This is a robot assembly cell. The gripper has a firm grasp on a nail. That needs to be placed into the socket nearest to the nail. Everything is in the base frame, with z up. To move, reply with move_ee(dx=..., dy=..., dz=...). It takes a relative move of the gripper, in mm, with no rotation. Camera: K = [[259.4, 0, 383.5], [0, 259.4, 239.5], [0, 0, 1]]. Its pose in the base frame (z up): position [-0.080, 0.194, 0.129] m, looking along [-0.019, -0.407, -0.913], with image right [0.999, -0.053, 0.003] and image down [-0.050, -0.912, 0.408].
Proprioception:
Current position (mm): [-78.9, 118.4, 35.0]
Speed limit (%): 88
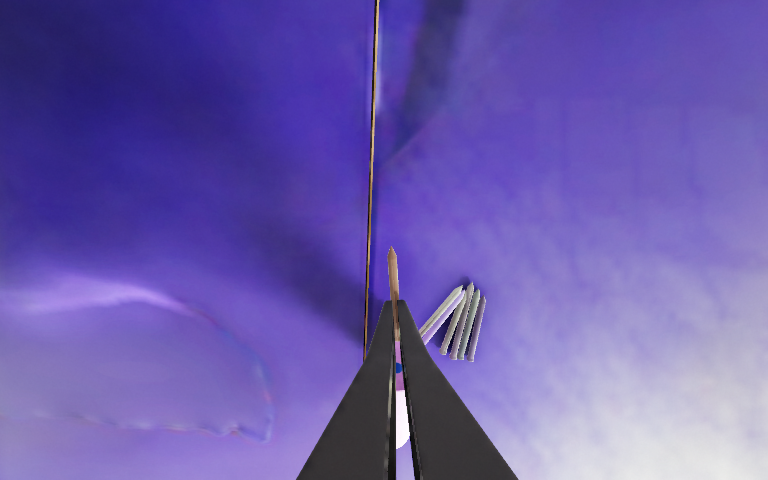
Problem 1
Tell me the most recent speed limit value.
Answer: 88%
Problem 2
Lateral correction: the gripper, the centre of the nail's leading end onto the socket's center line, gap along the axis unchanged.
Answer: move_ee(dx=0.5, dy=-0.1, dz=3.0)
